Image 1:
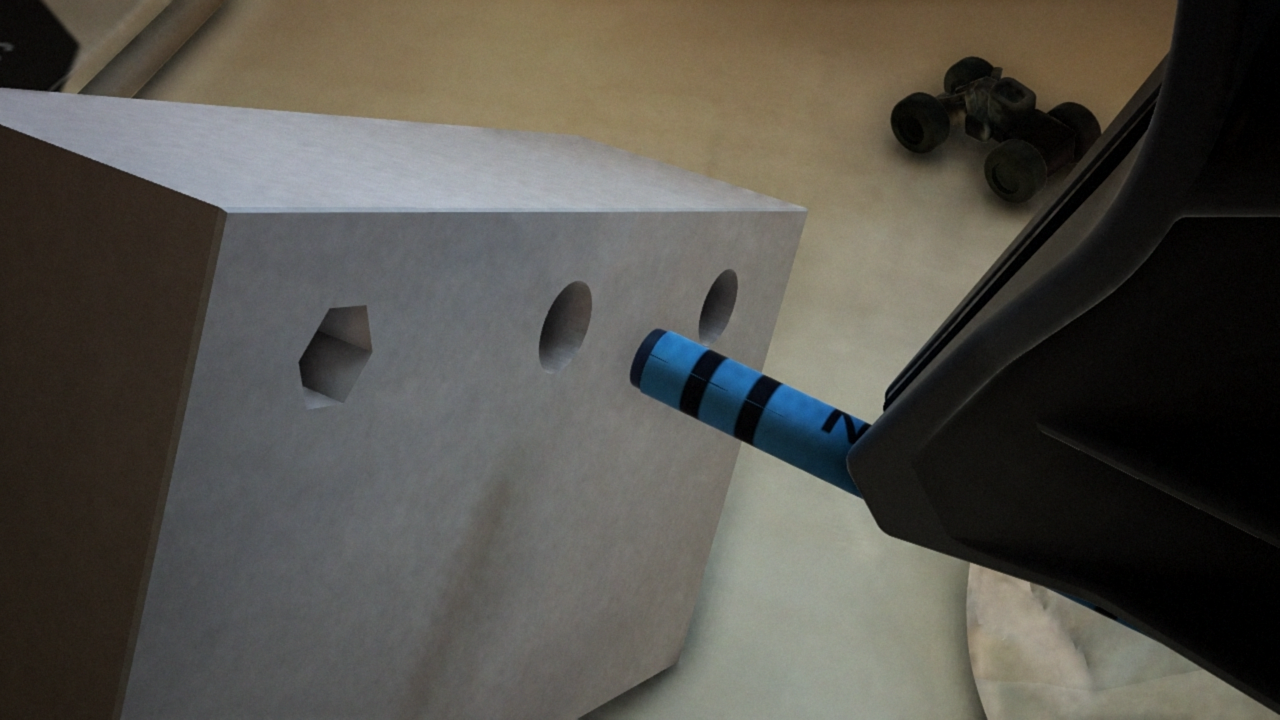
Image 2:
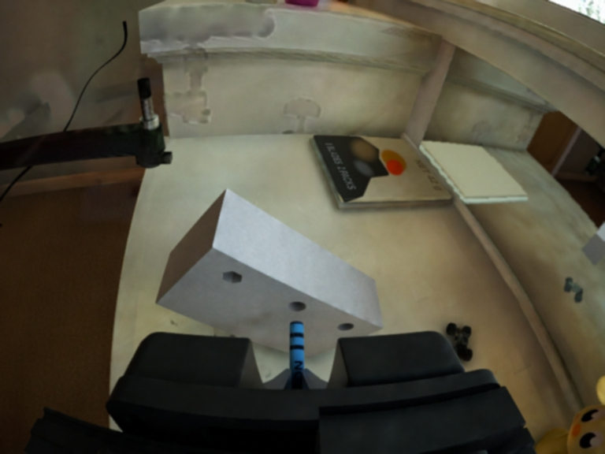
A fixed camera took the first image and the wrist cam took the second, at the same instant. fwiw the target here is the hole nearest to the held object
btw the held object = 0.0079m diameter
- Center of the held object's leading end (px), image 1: (643,355)
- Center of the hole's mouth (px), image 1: (565,327)
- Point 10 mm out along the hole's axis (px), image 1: (638,354)
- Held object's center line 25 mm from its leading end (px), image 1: (837,448)
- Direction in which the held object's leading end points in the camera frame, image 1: [-0.86, -0.41, 0.29]
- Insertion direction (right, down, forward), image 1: [-0.86, -0.32, 0.40]
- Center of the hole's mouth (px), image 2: (296,306)
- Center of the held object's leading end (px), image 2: (296,322)
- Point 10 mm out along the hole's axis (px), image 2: (296,321)
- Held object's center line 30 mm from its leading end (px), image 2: (296,374)
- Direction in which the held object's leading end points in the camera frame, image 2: [-0.01, -0.81, 0.59]
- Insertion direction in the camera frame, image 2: [-0.02, -0.72, 0.69]
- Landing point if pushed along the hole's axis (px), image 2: (296,306)
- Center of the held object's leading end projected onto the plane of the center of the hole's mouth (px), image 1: (565,326)

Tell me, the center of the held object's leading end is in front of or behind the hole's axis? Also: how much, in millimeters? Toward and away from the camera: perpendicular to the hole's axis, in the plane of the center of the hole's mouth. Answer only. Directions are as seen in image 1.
In front, 0.3 mm

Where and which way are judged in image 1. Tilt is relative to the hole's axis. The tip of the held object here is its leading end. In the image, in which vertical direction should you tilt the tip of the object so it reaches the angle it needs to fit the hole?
Down

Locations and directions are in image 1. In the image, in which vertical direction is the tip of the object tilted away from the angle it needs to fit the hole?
Up

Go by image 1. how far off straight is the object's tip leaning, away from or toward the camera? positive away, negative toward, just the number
-7°

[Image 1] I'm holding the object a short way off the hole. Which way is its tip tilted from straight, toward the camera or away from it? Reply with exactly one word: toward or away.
toward
